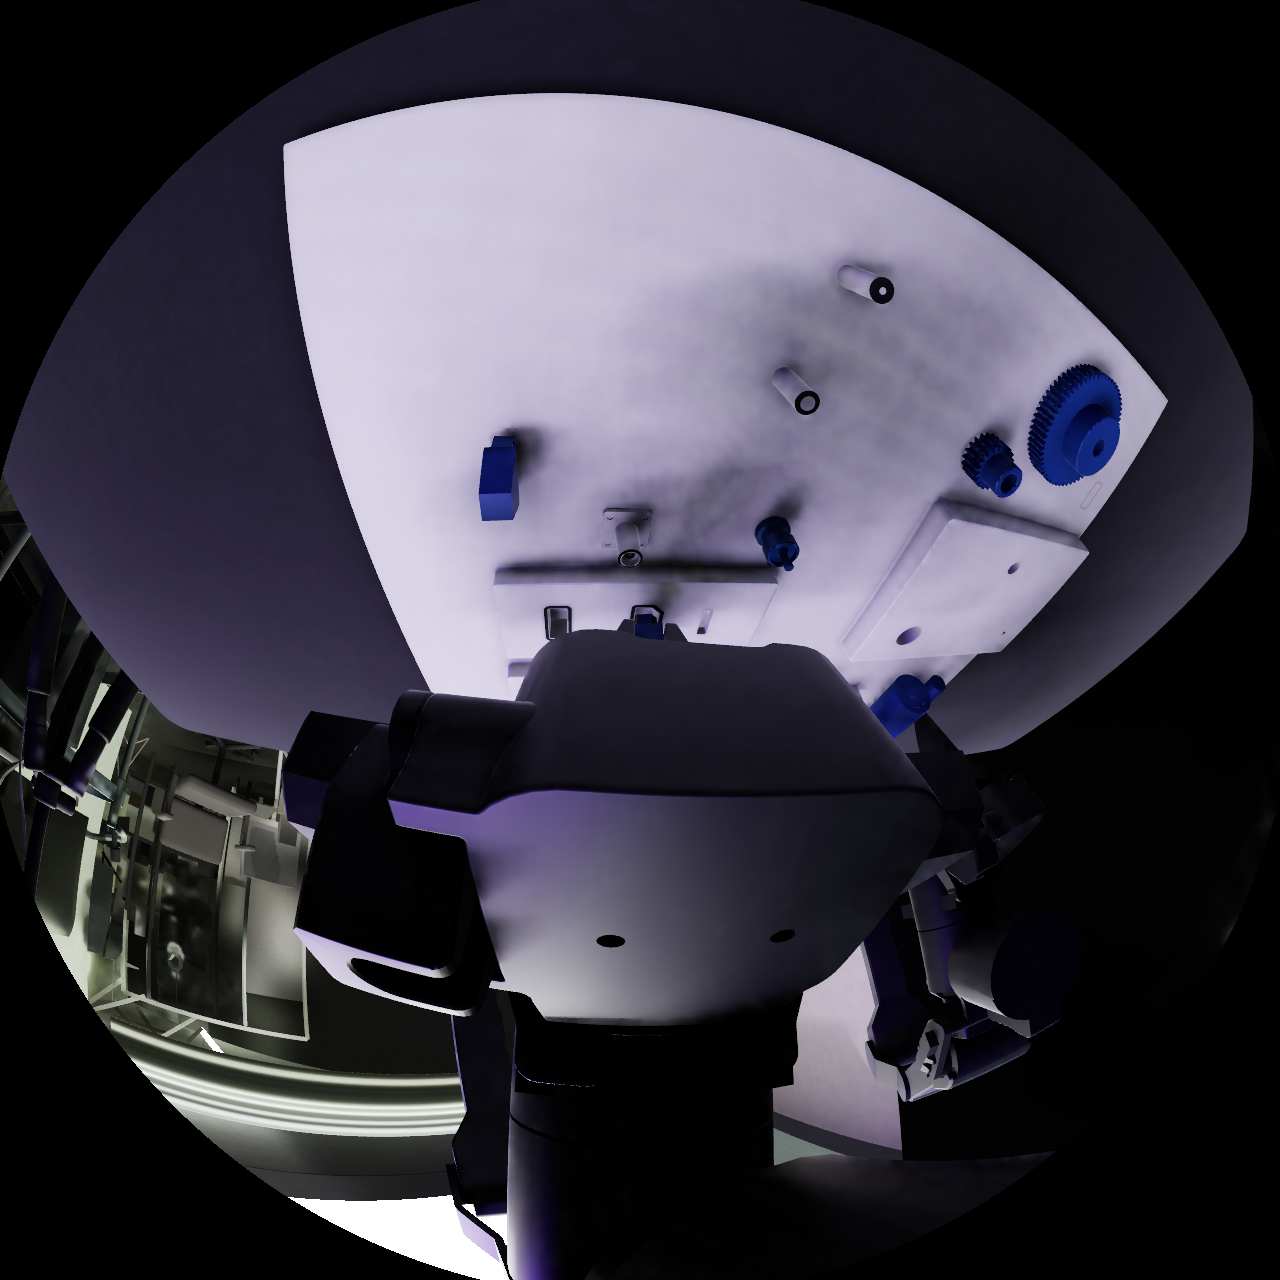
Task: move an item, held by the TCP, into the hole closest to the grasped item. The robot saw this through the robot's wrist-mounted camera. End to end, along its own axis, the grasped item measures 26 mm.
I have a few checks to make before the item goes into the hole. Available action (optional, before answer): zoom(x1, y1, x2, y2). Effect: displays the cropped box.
zoom(590, 570, 690, 670)
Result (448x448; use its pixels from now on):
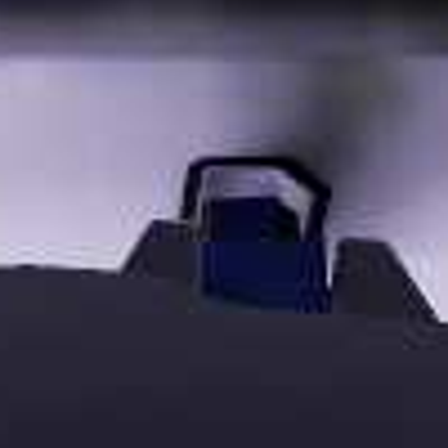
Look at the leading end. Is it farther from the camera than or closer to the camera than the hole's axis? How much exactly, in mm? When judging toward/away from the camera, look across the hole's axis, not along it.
0 mm
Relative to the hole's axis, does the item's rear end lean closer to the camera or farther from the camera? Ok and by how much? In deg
18° closer
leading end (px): (257,271)
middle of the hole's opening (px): (250,234)
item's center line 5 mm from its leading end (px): (258,302)
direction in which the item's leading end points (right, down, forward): [0.00, -0.59, 0.81]
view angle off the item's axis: 35°
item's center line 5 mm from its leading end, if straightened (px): (264,313)
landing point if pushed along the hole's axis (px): (251,232)
